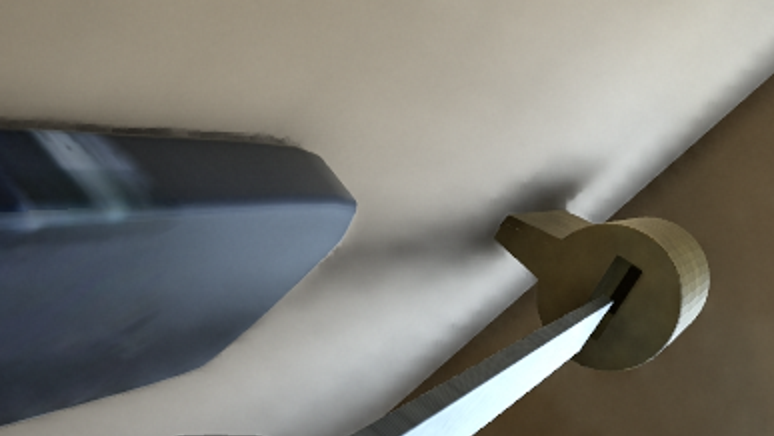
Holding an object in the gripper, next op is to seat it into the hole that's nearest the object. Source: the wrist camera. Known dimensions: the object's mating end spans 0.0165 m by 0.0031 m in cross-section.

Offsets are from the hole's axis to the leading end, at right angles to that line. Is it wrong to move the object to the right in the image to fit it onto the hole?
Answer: No

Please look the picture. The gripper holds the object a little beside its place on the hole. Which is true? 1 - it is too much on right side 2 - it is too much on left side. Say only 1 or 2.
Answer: 2

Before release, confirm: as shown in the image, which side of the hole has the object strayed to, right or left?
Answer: Left

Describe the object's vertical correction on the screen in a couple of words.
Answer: Move it up
